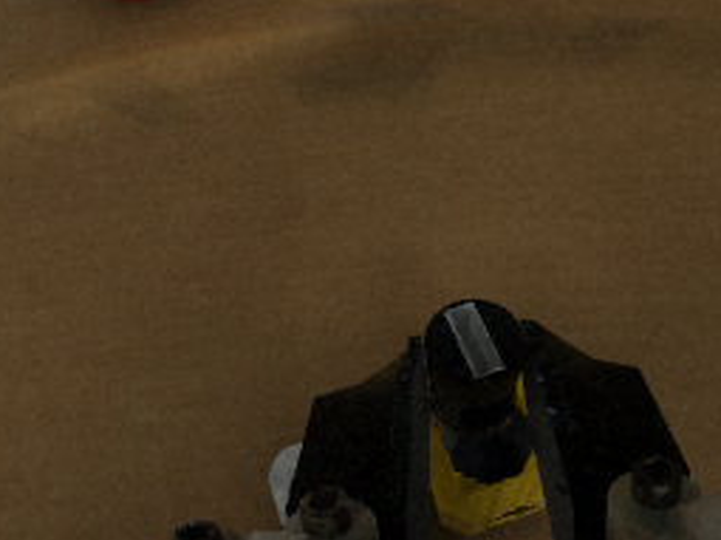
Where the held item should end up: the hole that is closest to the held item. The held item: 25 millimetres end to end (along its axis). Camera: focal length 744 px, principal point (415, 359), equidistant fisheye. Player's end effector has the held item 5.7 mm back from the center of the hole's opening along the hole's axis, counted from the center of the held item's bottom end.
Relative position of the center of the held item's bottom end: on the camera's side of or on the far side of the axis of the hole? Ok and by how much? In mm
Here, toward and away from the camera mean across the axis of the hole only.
Far side, 5.0 mm

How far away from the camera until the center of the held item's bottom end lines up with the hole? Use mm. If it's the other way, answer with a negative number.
-5.0

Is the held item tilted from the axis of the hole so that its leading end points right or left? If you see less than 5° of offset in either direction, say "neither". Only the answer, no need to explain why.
neither

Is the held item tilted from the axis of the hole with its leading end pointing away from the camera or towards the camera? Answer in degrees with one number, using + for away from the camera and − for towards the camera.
-9

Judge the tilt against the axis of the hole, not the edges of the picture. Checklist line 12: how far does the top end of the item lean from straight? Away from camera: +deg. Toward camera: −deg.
9°

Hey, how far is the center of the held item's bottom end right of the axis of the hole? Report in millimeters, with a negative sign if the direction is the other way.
-4.1
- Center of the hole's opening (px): (489, 439)
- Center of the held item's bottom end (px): (472, 405)
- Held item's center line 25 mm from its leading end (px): (473, 340)
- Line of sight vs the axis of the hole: 15°
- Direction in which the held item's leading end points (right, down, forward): [0.06, 0.50, 0.86]
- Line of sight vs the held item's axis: 26°
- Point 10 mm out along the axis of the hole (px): (491, 425)
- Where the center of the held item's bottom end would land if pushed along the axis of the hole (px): (472, 413)
